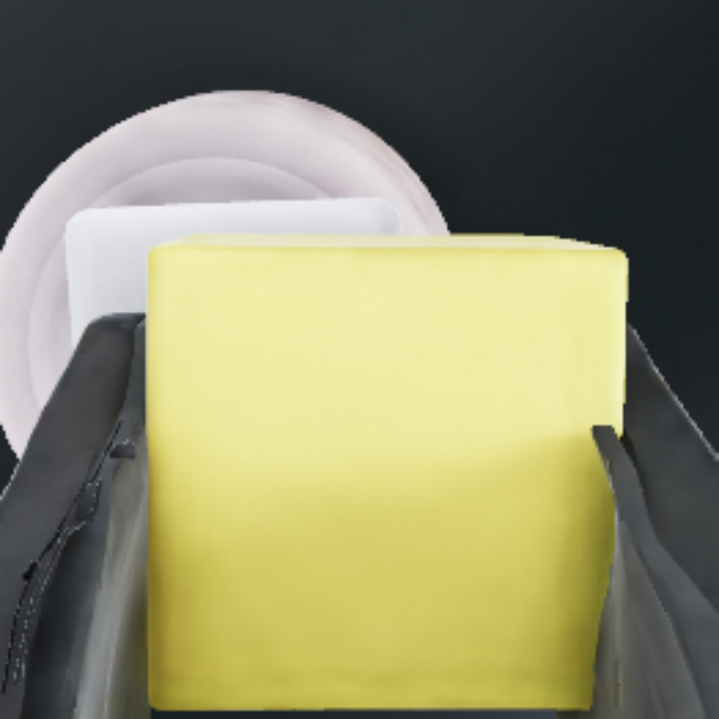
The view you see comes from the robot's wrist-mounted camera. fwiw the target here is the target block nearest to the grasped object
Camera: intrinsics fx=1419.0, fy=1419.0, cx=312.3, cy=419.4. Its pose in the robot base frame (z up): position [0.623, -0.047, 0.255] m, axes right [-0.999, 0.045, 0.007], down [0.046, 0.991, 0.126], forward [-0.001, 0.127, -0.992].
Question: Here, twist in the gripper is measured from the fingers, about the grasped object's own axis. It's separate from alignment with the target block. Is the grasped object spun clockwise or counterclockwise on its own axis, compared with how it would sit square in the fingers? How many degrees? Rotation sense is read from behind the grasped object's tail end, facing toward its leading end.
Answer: Counterclockwise, 1.2°

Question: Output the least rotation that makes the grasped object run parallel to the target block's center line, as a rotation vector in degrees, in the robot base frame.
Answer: [2, -1, 0]

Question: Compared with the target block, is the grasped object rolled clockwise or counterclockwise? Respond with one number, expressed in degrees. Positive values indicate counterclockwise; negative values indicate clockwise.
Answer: -2.9

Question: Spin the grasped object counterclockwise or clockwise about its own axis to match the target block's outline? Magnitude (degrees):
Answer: Counterclockwise, 2.9°

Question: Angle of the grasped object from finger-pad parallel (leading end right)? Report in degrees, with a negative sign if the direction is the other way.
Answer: -0.1

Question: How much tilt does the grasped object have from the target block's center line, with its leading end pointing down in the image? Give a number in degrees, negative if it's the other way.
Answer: -1.7

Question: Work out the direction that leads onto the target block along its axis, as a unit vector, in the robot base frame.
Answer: [0.00, 0.00, -1.00]

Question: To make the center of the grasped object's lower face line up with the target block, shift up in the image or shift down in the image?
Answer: Up

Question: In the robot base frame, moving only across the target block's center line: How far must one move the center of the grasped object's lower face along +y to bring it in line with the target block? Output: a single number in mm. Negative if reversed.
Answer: -4.7

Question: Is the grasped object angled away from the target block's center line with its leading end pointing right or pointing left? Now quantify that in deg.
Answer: Right, 0.6°
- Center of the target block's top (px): [241, 370]
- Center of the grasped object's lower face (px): [367, 417]
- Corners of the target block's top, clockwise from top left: [65, 216], [401, 200], [413, 520], [87, 535]
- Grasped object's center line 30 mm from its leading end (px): [381, 478]
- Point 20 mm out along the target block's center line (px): [231, 392]
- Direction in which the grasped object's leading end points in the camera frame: [0.00, -0.16, 0.99]

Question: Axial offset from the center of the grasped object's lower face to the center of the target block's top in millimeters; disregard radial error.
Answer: Can't tell exactly when looking along the axis: roughly 0 to 15 mm. A side view would settle it.
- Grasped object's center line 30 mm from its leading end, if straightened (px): [385, 466]
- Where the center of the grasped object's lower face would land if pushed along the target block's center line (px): [365, 412]
